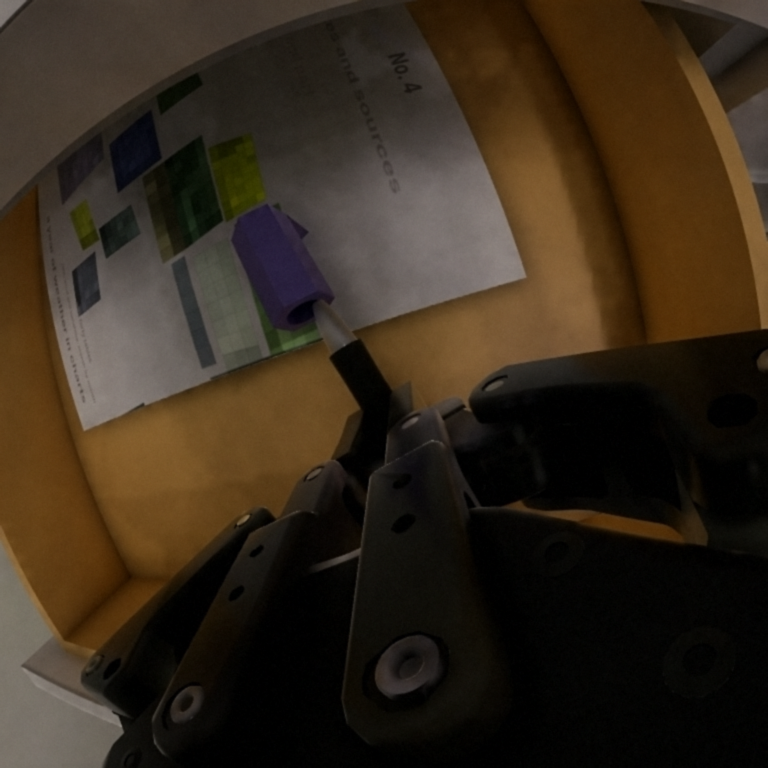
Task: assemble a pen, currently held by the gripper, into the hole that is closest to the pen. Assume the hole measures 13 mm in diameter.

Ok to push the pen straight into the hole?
No. Tilt the pen's tail end 13.7° closer to the camera, pivoting on its leading end. Shift the pen 5.0 mm left and 4.8 mm farther from the camera. Then guide it straight in.
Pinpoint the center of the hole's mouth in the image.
(304, 312)
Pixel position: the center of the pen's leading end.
(316, 302)
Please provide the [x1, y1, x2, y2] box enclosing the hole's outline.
[286, 299, 322, 324]
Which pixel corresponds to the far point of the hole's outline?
(308, 319)
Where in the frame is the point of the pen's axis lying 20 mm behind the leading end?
(350, 356)
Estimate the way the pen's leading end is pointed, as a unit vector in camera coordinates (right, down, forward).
[-0.52, -0.85, -0.05]
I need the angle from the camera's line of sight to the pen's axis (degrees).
77.3
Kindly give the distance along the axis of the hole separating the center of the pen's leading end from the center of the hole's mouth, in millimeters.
1.3
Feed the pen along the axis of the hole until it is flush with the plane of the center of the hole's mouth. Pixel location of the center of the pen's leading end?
(315, 298)
